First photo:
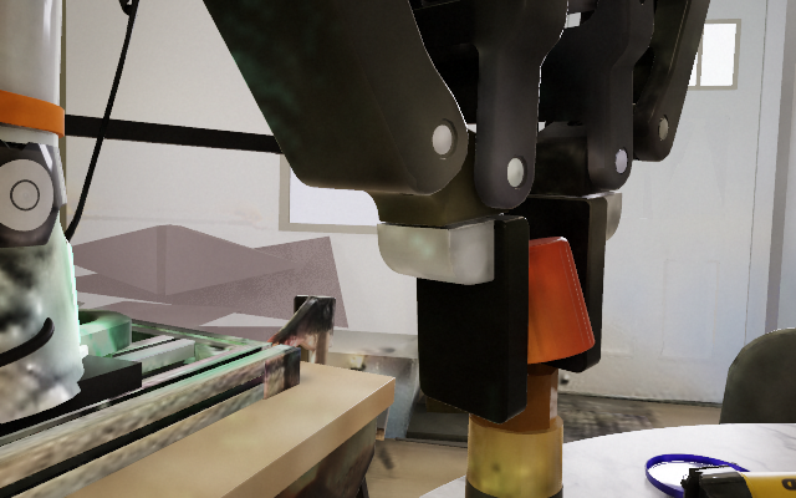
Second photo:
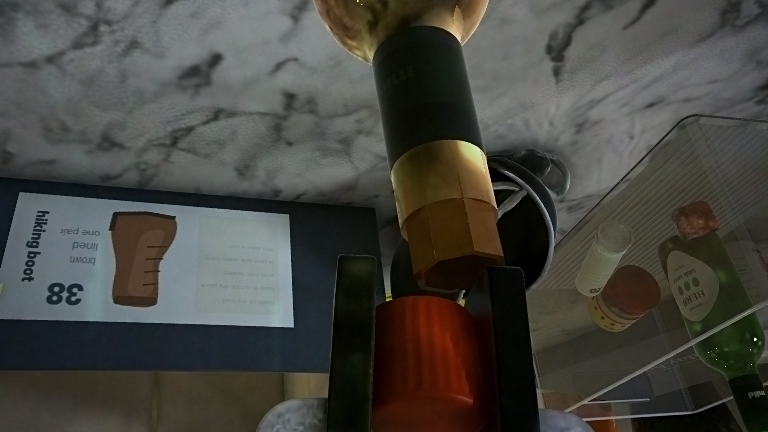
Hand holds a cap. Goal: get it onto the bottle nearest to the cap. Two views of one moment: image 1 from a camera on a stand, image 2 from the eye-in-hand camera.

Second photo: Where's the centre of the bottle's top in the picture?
[460, 273]
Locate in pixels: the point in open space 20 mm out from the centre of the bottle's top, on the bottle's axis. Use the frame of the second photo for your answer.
[479, 372]
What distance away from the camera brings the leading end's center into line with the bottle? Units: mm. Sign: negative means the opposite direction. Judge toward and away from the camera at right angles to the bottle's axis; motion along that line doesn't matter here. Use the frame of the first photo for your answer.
12.1
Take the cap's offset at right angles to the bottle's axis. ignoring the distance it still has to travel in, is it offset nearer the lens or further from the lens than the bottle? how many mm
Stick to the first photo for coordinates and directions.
nearer the lens, 12.1 mm
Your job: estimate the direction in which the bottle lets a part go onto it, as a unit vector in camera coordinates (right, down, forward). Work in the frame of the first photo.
[-0.02, 1.00, 0.07]
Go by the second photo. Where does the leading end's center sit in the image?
[417, 326]
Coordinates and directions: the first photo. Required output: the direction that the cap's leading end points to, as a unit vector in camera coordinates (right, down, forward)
[0.17, 0.99, 0.02]
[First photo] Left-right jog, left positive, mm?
4.1 mm
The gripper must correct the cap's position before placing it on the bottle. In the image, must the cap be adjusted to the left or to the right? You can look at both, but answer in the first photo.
To the left
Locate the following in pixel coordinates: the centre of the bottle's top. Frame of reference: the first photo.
[514, 365]
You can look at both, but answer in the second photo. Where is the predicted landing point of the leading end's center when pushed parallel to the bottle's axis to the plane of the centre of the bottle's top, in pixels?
[413, 296]
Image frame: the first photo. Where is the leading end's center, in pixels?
[534, 350]
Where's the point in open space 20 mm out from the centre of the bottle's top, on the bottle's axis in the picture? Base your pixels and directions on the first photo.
[517, 275]
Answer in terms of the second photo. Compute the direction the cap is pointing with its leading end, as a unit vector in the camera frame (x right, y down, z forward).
[-0.03, -0.76, 0.65]
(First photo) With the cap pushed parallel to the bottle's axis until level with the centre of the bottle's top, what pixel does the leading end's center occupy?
[533, 381]
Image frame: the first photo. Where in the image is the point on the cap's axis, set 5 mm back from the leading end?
[530, 325]
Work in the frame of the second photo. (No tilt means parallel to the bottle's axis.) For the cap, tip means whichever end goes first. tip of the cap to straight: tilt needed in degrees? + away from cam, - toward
-10.7°
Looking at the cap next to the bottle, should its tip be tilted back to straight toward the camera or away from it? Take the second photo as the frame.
Its tip should be tilted back toward the camera.
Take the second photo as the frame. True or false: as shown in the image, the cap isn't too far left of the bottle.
False
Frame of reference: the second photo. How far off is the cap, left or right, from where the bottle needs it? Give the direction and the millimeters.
10.1 mm left
